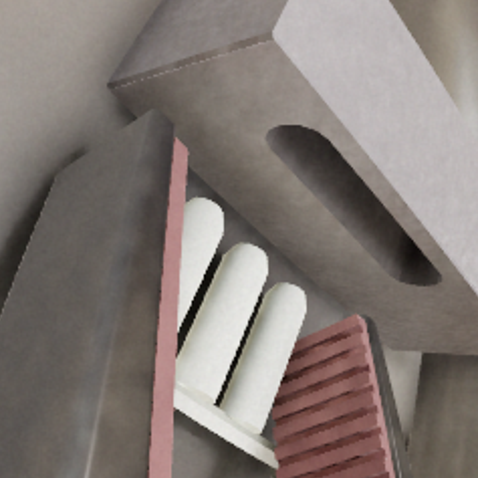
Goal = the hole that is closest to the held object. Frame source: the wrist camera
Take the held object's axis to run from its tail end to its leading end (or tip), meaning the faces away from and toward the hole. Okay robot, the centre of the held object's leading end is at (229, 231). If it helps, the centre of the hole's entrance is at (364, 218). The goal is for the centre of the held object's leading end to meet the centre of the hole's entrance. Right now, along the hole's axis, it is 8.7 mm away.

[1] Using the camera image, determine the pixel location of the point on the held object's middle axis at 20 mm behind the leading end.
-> (184, 330)

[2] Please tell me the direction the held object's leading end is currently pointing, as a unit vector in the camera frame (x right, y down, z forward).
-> [0.34, -0.70, 0.62]

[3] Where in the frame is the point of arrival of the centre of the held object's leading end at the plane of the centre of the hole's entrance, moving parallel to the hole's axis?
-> (247, 190)

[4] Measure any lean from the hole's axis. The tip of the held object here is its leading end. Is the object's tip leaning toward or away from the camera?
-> It's leaning away from the camera.

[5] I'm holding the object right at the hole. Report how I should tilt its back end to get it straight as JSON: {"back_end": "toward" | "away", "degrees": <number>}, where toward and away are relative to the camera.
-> {"back_end": "away", "degrees": 6}

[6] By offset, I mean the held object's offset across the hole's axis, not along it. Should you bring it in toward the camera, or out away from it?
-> In toward the camera

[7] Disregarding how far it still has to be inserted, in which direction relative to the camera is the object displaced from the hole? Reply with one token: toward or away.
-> away
